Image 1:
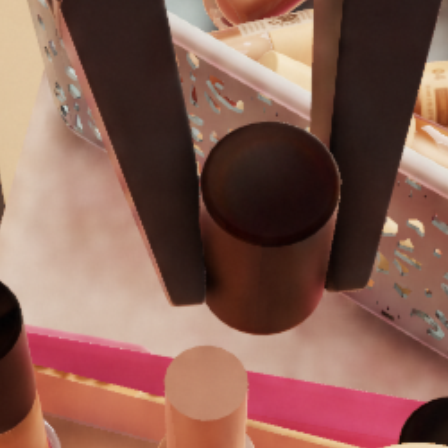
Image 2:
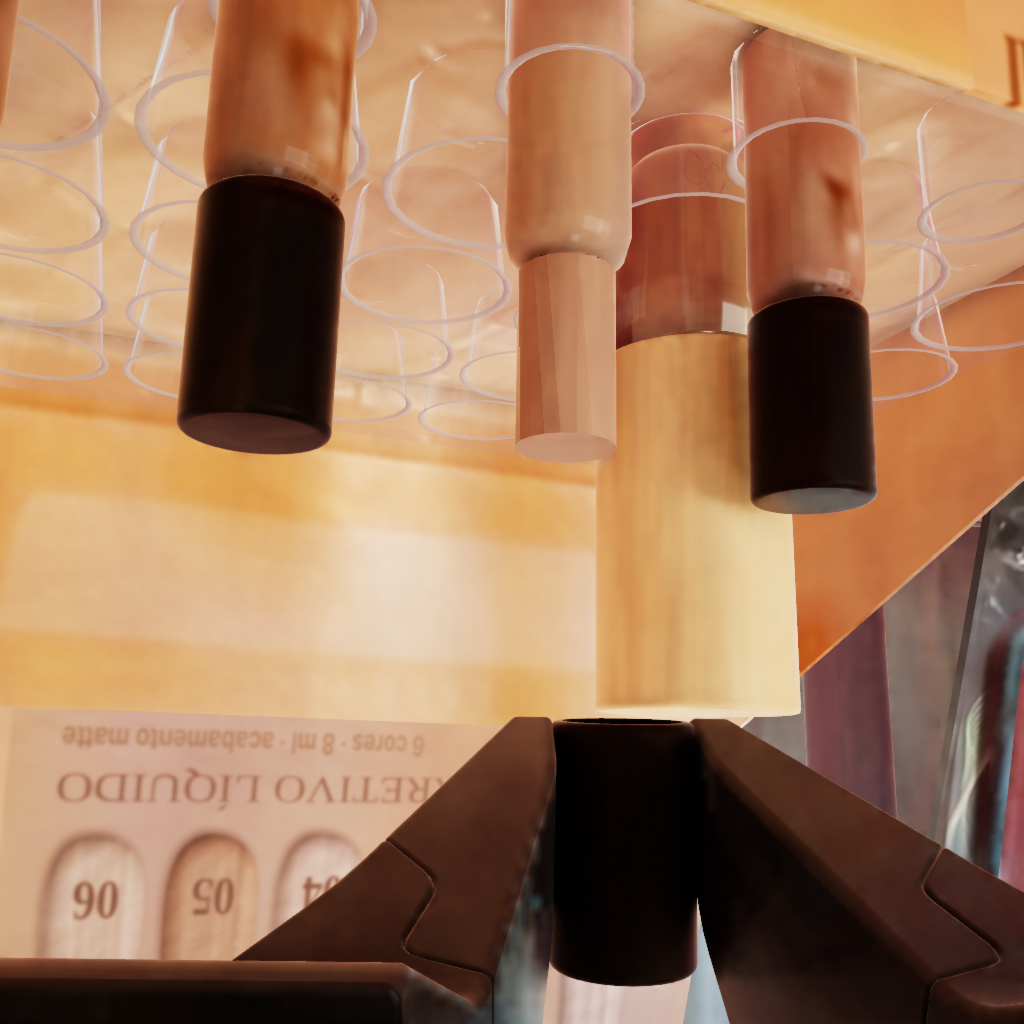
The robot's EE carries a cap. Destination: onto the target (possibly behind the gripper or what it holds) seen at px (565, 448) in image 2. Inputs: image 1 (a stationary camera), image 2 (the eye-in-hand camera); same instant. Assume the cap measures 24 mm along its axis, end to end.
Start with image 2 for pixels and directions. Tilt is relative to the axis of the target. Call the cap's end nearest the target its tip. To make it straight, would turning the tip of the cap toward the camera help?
No
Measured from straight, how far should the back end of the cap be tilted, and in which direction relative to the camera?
5°, toward the camera
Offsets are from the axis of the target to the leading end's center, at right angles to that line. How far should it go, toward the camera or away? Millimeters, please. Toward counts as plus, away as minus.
+1.8 mm
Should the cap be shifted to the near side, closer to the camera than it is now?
Yes
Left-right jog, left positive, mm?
6.1 mm
